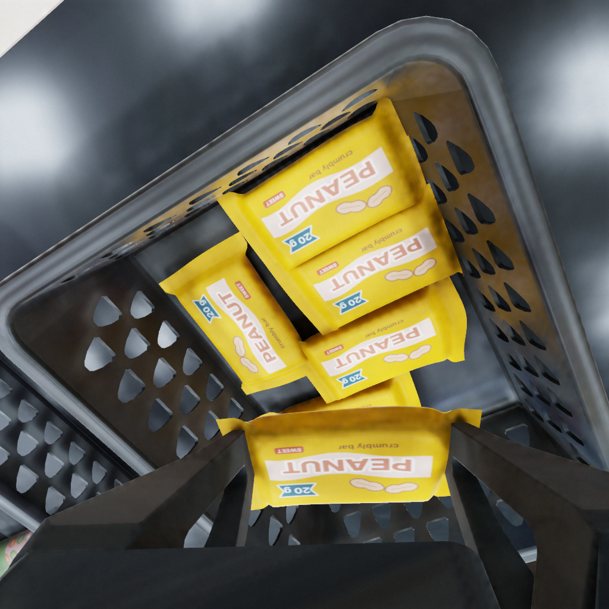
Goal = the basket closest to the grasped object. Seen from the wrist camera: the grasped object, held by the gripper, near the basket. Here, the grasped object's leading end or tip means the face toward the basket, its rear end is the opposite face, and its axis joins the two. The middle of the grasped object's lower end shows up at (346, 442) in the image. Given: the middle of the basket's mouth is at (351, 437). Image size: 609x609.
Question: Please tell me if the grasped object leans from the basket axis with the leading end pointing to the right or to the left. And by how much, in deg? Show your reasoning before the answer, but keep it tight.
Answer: Leading end at (346, 442)
10 mm back along its center line: (347, 467)
If it were straight, that would be at (348, 467)
The difference has a component of 0.7 px to the left
At about 3.24 px/mm, that's 0.7 / 3.24 = 0.2 mm
Its rear end leans asin(0.2 / 10) = 1° that way, so its leading end points to the right
Answer: right, 1 degree
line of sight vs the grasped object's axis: 47 degrees
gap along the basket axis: 3.2 mm
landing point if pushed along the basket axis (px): (346, 435)
